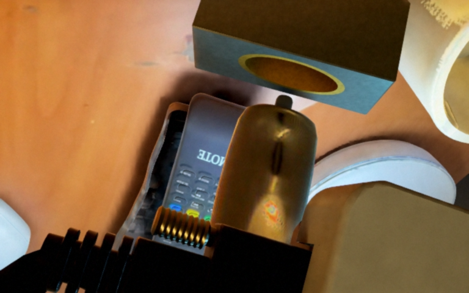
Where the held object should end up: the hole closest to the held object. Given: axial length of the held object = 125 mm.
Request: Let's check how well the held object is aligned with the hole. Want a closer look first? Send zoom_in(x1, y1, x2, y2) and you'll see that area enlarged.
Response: zoom_in(160, 0, 440, 280)
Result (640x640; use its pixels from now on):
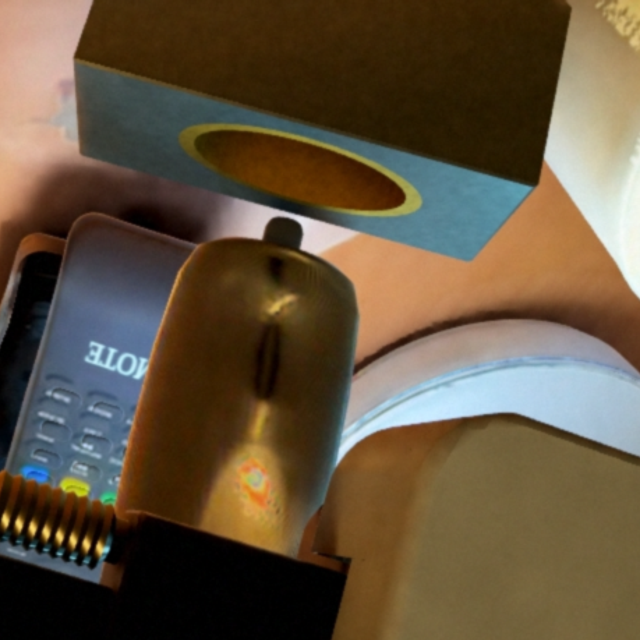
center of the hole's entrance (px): [299, 171]
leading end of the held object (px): [285, 224]
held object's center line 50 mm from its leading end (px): [227, 473]
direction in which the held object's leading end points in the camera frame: [0.24, -0.92, 0.31]
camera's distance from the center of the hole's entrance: 19.3 cm
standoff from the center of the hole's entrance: 1.8 mm
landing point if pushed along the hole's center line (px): [287, 216]
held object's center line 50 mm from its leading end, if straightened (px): [219, 472]
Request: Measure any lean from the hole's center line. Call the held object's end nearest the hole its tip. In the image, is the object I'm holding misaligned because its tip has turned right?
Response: No
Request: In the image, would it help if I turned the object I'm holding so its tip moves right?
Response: Yes
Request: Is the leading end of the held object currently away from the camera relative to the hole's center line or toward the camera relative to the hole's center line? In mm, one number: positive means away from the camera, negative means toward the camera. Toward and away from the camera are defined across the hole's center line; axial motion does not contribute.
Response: +18.9
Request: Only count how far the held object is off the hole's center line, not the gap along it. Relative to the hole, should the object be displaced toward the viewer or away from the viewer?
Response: Toward the viewer
